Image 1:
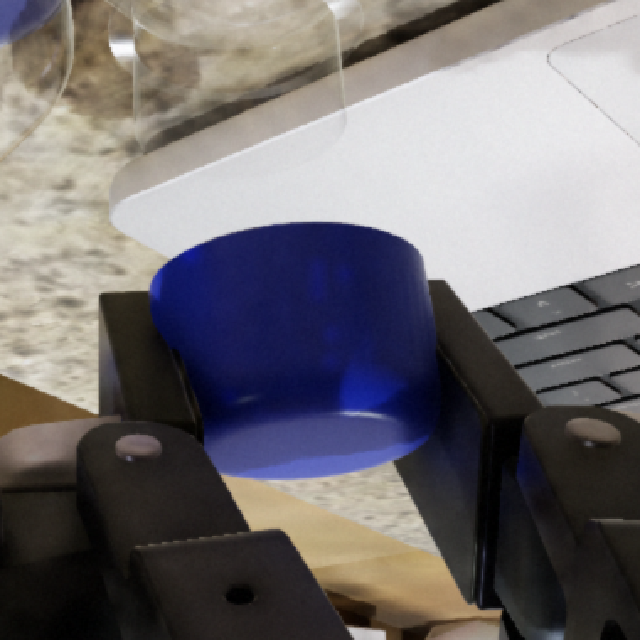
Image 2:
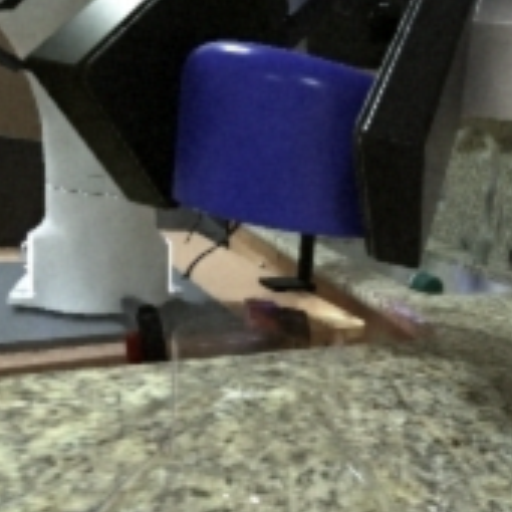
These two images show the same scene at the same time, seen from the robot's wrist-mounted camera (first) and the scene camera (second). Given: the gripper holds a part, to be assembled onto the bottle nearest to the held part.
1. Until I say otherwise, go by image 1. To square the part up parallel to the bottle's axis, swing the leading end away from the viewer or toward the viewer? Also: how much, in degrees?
1° away

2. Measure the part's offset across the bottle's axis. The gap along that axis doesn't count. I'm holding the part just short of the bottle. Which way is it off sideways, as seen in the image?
Right.

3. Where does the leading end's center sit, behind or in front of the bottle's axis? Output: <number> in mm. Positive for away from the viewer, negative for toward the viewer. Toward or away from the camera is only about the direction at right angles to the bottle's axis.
1.9

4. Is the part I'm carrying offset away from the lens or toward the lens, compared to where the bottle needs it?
It's offset away from the lens.

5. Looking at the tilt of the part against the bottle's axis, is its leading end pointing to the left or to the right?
Left

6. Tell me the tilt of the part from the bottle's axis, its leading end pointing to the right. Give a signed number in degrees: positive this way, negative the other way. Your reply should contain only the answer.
-3
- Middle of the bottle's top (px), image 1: (239, 127)
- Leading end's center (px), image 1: (284, 280)
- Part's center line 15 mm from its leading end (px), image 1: (300, 405)
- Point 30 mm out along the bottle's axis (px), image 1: (251, 359)
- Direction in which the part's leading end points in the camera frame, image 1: [-0.03, -0.88, 0.47]
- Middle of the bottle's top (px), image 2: (262, 333)
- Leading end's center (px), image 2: (293, 215)
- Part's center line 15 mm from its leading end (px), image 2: (305, 109)
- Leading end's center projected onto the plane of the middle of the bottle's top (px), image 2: (285, 340)
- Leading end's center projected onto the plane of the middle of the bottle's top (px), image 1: (274, 133)
